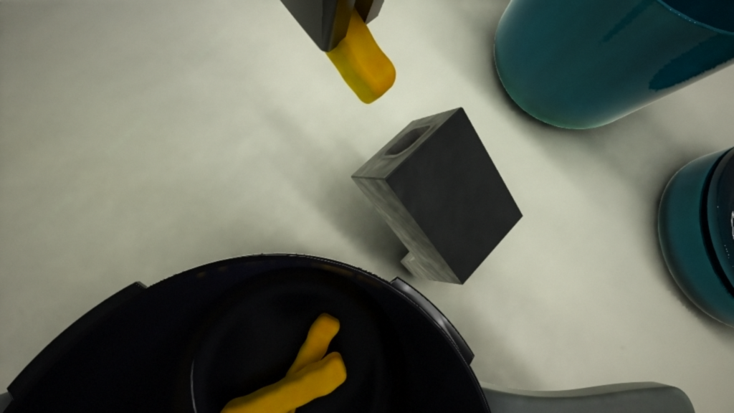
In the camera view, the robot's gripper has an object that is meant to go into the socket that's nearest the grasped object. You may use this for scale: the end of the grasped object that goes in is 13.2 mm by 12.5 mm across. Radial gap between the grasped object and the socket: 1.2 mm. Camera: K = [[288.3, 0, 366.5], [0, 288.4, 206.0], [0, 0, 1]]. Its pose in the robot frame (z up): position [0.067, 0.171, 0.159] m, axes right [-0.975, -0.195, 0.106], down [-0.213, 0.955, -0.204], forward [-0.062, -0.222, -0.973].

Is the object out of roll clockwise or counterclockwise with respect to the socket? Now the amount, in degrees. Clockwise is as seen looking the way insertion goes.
8° counterclockwise

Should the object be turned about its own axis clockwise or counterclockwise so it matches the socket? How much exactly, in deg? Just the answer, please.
8° clockwise

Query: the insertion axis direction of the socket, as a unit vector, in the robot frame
[-0.75, 0.51, -0.42]

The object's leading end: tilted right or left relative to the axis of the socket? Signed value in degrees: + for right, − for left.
-2

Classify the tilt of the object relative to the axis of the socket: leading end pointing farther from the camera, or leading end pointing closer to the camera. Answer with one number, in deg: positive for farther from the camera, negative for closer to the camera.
2

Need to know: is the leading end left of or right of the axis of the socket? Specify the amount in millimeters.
1.5 mm right

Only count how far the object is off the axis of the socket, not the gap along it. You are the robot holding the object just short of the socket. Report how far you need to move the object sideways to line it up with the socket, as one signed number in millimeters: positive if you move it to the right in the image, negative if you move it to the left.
-1.5 mm

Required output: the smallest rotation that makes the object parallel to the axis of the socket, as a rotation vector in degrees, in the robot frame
[1, 2, 1]

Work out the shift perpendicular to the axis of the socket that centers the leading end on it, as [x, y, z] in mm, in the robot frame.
[0.9, 1.5, 0.2]
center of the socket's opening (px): [406, 140]
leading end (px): [381, 96]
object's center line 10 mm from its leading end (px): [364, 68]
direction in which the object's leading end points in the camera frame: [0.56, 0.74, 0.38]
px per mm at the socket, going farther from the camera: 0.7
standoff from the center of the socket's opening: 16.9 mm
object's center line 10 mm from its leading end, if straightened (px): [364, 68]
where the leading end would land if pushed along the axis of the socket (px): [409, 137]
